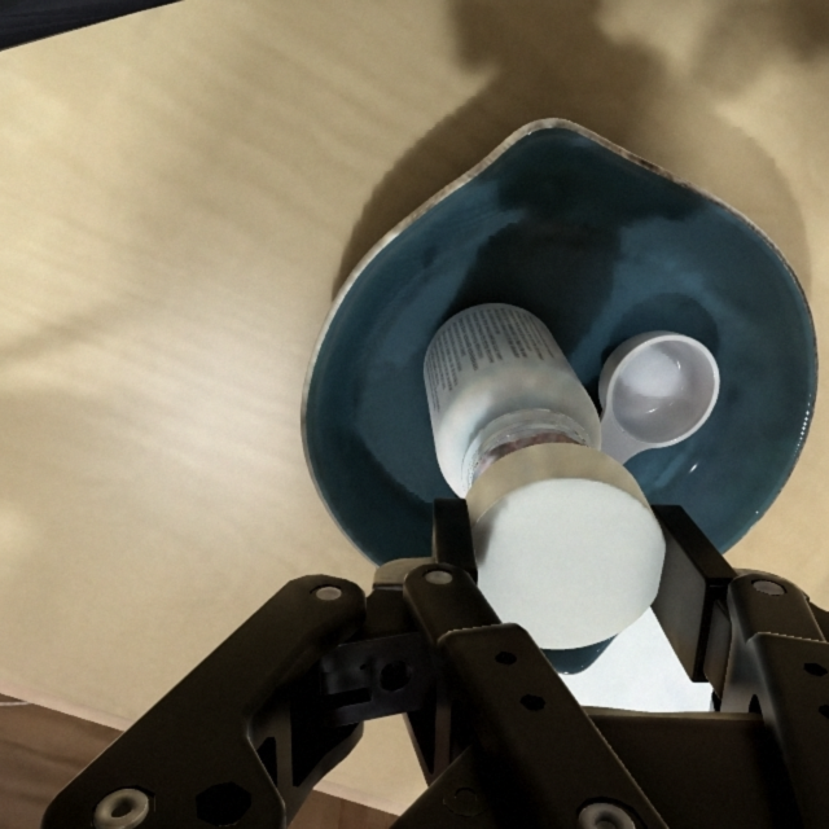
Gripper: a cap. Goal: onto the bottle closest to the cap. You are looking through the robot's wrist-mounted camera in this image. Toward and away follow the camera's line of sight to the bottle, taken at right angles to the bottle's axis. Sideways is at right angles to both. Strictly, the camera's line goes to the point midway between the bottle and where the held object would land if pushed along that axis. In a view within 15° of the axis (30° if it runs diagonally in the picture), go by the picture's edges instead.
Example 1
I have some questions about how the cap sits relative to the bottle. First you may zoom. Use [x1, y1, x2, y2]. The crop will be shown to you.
[450, 330, 780, 660]
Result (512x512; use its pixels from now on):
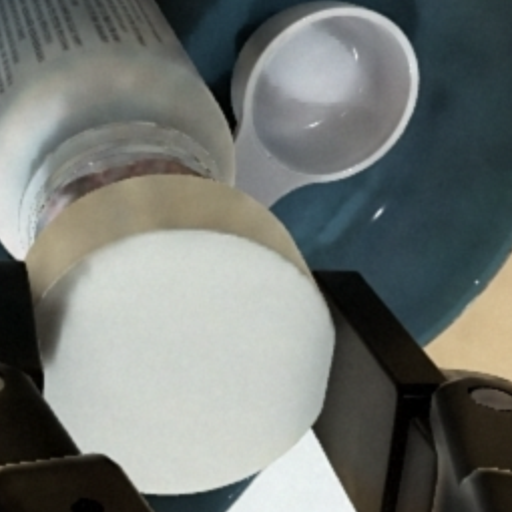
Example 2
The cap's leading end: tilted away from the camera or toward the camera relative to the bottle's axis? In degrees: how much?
away, 6 deg
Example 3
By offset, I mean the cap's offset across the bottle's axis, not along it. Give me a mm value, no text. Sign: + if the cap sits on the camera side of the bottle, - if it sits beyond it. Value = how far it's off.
9.2
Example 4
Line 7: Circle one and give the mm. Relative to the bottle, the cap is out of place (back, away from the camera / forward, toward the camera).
Forward, toward the camera, 9.2 mm
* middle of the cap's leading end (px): [158, 305]
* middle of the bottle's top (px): [137, 249]
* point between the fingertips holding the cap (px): [157, 320]
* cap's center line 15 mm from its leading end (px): [174, 362]
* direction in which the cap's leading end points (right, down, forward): [0.02, -0.38, 0.92]
